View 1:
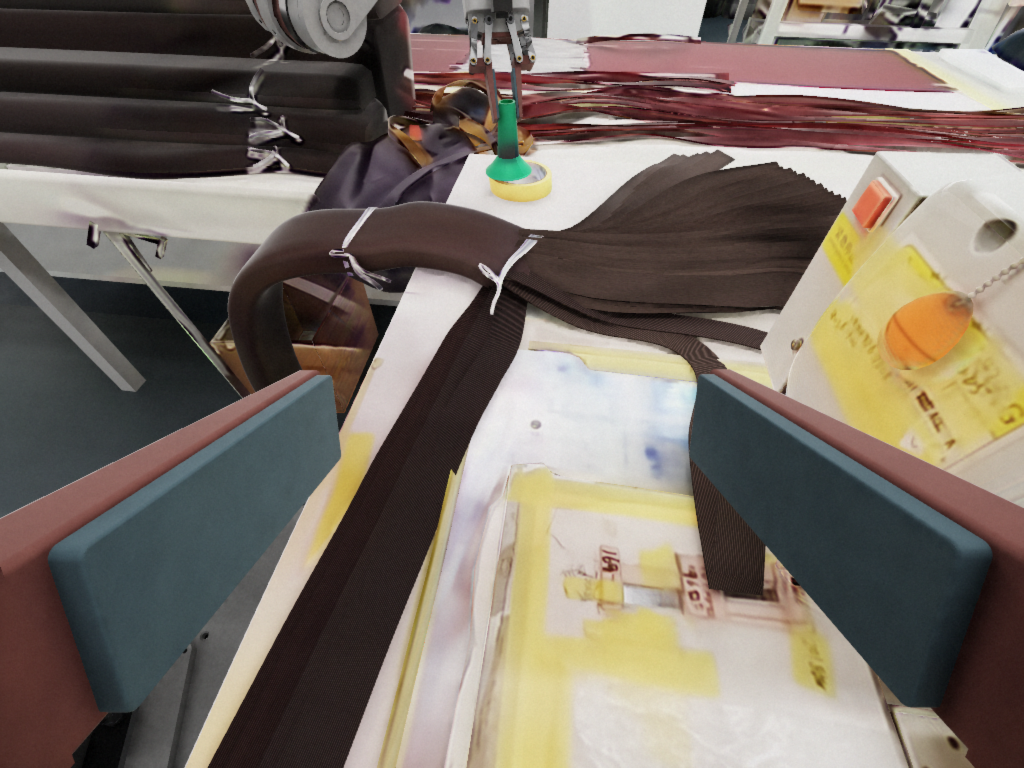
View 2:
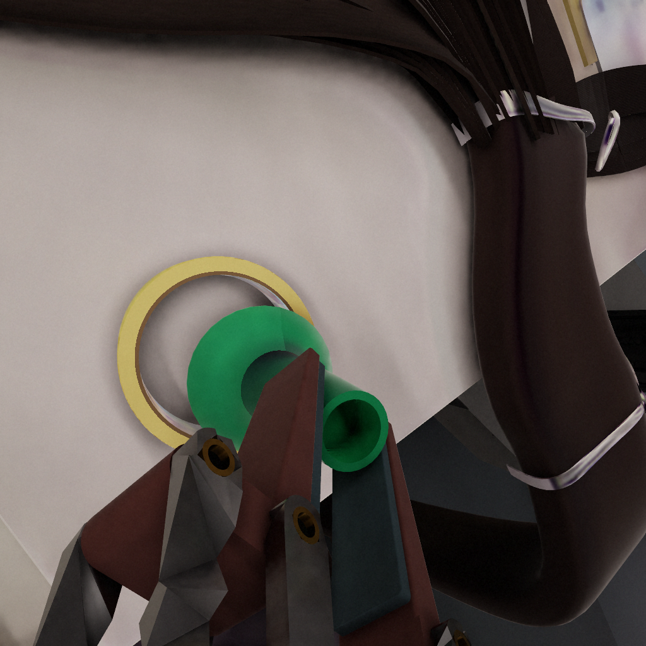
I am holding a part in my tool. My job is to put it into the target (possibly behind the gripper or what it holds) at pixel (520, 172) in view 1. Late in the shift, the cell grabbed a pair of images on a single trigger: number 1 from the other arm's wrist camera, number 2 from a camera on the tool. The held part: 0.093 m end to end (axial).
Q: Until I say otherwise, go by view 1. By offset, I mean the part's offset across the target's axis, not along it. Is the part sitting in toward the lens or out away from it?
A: in
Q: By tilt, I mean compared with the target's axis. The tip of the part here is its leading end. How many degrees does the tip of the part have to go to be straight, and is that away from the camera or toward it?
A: 2°, away from the camera
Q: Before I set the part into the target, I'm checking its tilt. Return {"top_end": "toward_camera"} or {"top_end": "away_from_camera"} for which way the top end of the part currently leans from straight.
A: {"top_end": "away_from_camera"}
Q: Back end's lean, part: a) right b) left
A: b
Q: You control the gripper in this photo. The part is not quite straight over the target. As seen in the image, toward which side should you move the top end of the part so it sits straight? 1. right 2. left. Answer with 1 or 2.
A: 1
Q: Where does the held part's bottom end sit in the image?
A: [508, 171]
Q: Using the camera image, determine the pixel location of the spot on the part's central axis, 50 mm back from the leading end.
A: [507, 135]
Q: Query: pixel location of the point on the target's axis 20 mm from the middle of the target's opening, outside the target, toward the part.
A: [520, 159]
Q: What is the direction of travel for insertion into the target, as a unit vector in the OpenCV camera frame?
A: [0.00, 0.66, 0.75]
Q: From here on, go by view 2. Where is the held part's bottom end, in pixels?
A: [263, 378]
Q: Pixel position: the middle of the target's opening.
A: [229, 357]
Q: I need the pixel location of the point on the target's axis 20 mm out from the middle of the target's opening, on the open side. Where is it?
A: [238, 361]
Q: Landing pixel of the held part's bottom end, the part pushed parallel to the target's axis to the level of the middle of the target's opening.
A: [260, 377]
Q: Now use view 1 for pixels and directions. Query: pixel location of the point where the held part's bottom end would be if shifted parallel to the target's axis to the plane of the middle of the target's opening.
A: [508, 174]
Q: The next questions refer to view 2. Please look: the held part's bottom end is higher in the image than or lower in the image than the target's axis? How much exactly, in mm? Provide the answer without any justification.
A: Lower, 10.2 mm
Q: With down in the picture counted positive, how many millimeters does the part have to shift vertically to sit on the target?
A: -10.2 mm
